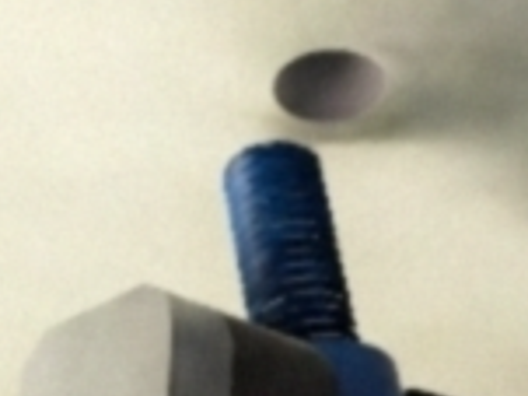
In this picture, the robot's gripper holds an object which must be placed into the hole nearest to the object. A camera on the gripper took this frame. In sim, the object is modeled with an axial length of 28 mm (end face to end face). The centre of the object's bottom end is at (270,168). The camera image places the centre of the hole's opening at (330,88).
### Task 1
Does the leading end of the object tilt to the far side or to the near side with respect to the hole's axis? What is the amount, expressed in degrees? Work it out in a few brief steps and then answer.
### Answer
If it were straight, the object would be seen about 54° from end-on
It's seen about 53° from end-on
Its back end leans 54 - 53 = 1° to the near side, so its leading end points to the far side
Answer: 1° to the far side
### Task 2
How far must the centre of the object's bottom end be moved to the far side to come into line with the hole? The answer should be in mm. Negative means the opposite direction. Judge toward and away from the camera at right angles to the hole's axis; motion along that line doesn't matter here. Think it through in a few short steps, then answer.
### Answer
Leading end at (270,168), hole at (330,88)
Gap along the axis ≈ 5.2 mm
Pushed straight in, it lands at (270,116)
Its miss has a component of 26.3 px to the far side
Scale that way ≈ 7.73 px/mm
Offset = 26.3 / 7.73 = 3.4 mm
Answer: -3.4
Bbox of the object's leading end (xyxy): [221, 136, 320, 198]
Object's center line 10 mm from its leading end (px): (291,270)
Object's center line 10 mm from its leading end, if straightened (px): (272,273)
